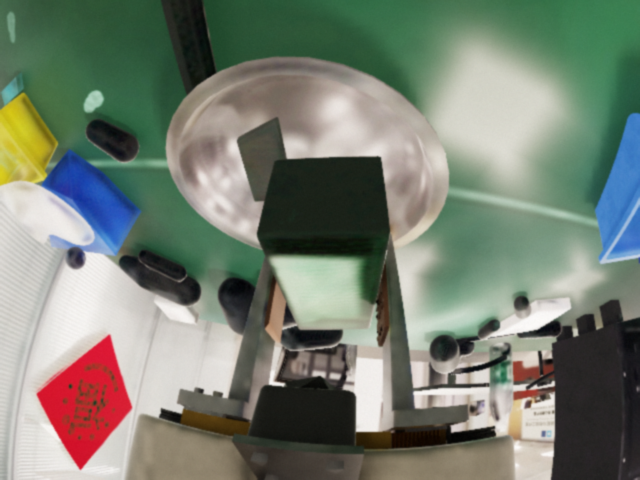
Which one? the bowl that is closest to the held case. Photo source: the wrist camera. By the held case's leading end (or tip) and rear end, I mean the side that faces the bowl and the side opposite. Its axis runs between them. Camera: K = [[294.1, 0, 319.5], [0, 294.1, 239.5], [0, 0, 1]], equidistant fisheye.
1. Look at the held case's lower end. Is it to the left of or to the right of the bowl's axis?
Right

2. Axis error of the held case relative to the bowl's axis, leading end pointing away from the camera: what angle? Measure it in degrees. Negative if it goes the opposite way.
4

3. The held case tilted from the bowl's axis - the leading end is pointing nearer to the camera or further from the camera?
Further

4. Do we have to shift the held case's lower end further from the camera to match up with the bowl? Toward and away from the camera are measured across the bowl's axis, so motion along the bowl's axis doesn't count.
Yes

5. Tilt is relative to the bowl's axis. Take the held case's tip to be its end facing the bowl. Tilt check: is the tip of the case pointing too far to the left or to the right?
left

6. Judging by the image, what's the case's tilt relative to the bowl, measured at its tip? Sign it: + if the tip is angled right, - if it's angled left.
-4°
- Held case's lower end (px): [333, 229]
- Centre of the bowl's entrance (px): [300, 194]
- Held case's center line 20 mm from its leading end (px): [331, 260]
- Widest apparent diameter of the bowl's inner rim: 258 px
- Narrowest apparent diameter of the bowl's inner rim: 177 px
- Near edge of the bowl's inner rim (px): [314, 76]
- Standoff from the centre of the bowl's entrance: 34.3 mm
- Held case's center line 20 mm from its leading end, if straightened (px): [328, 261]
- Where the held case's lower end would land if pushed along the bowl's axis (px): [339, 183]
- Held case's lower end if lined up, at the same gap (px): [290, 238]
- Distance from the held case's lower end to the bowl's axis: 28.9 mm
